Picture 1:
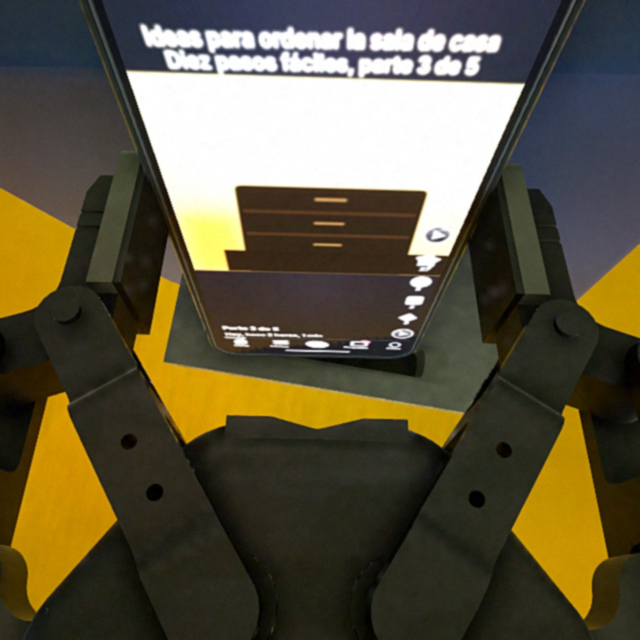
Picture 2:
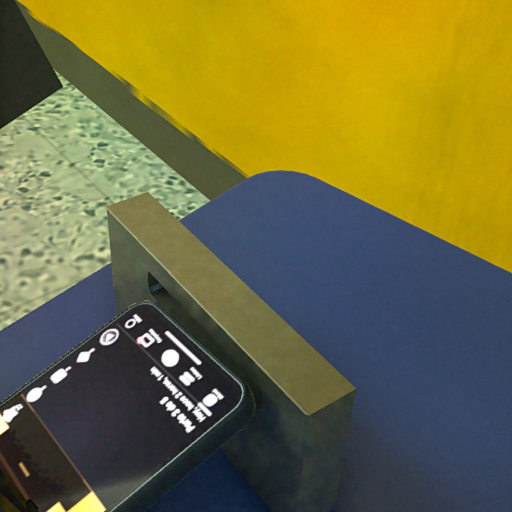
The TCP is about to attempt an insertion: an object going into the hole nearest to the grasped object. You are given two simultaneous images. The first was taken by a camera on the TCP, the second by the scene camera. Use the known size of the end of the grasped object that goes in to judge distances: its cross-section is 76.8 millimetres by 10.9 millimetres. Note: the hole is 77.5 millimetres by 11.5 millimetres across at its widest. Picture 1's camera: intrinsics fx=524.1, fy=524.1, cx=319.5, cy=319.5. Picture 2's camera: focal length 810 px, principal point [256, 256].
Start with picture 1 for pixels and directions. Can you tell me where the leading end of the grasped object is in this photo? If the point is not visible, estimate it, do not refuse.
[313, 346]
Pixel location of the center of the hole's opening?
[326, 347]
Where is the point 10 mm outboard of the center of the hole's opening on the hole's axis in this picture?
[327, 344]
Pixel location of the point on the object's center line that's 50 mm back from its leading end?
[316, 278]
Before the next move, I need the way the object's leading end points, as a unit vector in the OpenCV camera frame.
[-0.03, 0.45, 0.89]
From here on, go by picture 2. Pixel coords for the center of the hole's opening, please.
[200, 337]
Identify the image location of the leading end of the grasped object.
[203, 346]
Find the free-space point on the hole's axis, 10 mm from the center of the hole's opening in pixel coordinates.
[177, 348]
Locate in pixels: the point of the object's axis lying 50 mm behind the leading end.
[92, 434]
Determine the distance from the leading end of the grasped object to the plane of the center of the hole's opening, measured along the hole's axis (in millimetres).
2.0 mm
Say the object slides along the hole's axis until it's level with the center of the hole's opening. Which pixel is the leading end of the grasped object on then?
[208, 344]
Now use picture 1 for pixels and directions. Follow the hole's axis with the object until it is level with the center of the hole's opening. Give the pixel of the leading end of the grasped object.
[313, 347]
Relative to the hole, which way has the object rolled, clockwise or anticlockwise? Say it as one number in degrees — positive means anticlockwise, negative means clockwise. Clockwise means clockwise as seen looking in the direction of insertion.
8
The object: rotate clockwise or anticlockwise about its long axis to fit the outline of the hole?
Clockwise
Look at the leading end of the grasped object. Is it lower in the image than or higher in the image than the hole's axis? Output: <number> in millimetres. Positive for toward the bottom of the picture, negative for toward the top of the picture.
0.0
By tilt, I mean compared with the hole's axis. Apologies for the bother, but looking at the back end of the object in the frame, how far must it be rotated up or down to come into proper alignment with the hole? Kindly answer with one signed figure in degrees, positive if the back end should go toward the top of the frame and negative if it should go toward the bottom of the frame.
-18°
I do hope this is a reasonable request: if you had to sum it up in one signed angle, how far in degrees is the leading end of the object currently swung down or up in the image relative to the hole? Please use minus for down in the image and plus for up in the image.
-18°
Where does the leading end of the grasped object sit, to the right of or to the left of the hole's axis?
Left
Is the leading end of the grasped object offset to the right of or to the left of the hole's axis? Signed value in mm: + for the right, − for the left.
-5.2
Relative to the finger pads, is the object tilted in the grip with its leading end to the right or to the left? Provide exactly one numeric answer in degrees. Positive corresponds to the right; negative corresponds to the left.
0
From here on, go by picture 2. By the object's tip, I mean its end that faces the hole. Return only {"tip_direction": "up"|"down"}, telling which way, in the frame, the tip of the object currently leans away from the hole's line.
{"tip_direction": "up"}
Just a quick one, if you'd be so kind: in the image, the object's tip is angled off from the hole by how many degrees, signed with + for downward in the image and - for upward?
-13°
